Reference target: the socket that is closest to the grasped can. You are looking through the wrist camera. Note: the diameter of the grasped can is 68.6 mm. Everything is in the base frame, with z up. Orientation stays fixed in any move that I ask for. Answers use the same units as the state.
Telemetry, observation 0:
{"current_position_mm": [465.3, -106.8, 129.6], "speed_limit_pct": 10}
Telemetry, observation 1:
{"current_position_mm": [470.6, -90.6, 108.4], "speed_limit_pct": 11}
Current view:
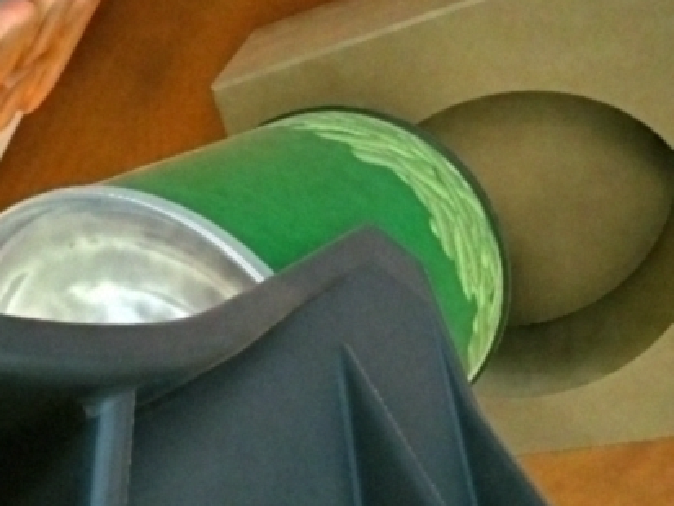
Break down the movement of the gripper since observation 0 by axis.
[5.3, 16.2, -21.2]

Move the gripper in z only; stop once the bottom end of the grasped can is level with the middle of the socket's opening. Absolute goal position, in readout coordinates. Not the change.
[470.6, -90.6, 94.3]
